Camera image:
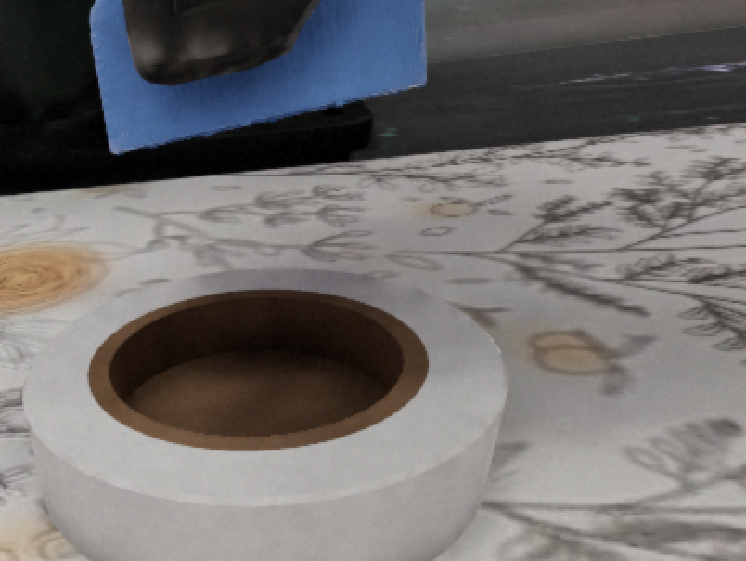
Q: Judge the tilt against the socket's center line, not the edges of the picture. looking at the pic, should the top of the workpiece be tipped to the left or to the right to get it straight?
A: right
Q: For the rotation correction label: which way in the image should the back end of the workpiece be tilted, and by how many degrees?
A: Right, 7°
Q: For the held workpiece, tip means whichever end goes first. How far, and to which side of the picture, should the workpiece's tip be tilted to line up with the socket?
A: 7° to the left
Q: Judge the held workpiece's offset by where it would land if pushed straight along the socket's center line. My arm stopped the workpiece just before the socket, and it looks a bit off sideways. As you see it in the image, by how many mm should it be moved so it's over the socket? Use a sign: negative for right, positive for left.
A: +1.2 mm
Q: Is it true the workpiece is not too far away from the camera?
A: No
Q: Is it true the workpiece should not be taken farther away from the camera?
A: Yes
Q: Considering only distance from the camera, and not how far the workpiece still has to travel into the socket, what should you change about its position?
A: Move it closer to the camera
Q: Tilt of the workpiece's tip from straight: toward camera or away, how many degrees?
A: Toward, 13°
